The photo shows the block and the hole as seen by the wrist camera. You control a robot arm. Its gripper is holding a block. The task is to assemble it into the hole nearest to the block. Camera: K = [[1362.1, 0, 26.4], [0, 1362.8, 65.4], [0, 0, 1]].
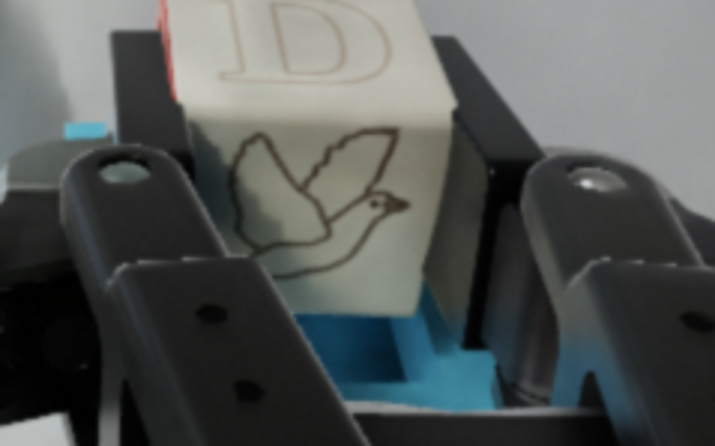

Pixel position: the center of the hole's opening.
x=289, y=287

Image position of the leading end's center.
x=270, y=238

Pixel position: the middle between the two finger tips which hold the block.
x=274, y=107

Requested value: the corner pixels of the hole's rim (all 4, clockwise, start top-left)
x=156, y=205, x=386, y=196, x=442, y=380, x=179, y=390

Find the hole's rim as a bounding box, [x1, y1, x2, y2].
[156, 196, 442, 390]

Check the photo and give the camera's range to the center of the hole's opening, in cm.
18.3 cm

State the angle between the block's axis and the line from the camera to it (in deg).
51

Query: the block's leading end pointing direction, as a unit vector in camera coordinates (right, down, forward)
[-0.02, 0.84, 0.54]

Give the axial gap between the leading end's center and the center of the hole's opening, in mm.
8.5

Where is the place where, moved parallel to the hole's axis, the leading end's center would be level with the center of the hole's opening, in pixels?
x=265, y=282

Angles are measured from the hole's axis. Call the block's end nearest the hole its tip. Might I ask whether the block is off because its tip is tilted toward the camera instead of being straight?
Yes

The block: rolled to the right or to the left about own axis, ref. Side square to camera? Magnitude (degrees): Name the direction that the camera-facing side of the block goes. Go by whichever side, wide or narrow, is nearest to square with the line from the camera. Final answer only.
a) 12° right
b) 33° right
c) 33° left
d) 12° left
a

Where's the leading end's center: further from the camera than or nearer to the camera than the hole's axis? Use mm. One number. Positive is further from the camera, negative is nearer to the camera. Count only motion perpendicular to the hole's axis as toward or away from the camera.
+0.1

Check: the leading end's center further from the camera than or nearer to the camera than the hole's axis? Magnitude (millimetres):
0.1 mm further

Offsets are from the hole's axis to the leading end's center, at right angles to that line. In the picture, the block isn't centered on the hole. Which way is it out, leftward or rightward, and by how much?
Leftward, 3.2 mm

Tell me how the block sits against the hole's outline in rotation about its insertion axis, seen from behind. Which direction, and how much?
Clockwise, 3 degrees

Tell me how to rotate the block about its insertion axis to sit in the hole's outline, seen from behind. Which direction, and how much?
Counterclockwise, 3 degrees

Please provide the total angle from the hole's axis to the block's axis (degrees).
8
